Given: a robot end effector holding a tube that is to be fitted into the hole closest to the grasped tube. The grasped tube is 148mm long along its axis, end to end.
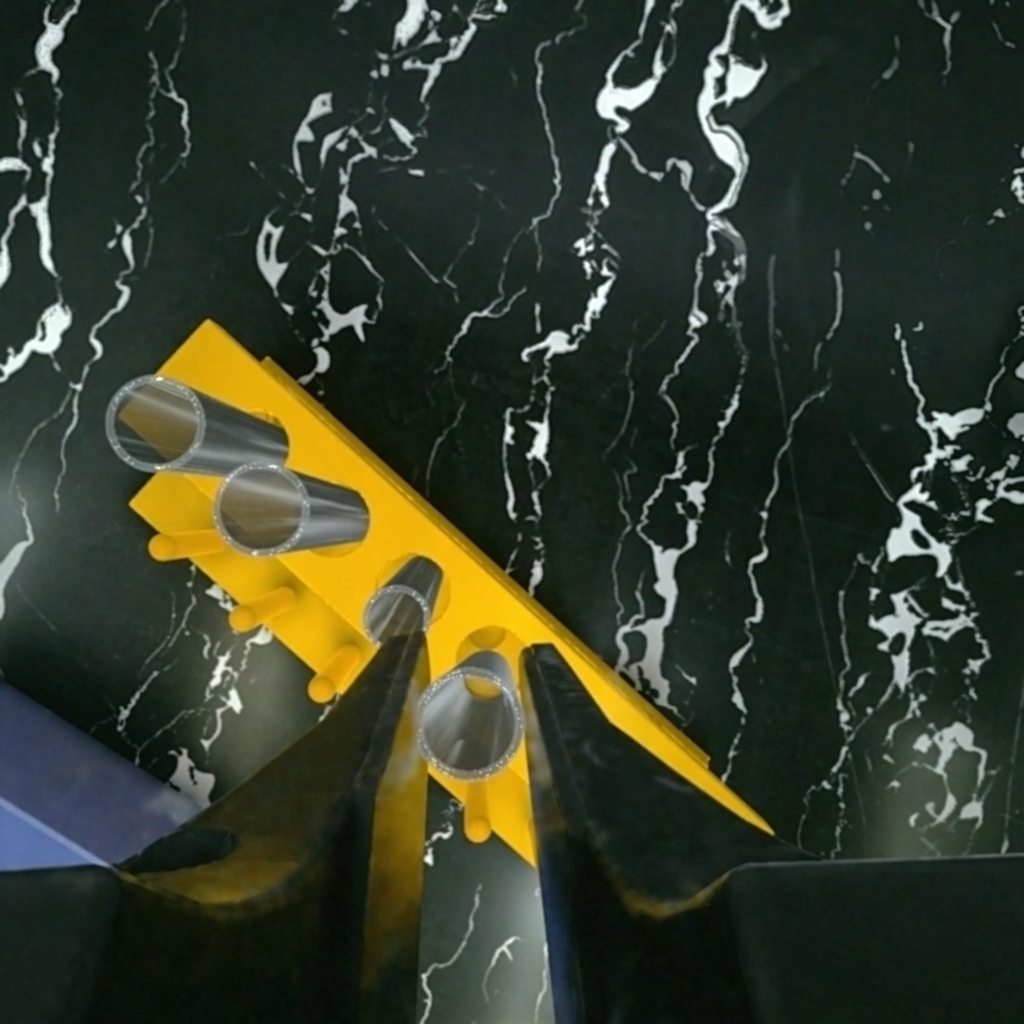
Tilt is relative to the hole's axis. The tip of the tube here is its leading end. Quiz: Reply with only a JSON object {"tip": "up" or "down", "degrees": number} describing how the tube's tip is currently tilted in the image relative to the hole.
{"tip": "down", "degrees": 7}

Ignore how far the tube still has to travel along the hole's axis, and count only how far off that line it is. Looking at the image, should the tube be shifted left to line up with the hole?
No

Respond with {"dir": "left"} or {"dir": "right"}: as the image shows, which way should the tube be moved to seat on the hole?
{"dir": "right"}

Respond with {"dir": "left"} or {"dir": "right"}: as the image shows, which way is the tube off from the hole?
{"dir": "left"}

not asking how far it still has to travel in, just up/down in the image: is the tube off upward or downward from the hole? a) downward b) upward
a

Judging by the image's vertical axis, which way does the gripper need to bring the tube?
Up

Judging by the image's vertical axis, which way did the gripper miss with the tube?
Down

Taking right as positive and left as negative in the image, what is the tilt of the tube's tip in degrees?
2°
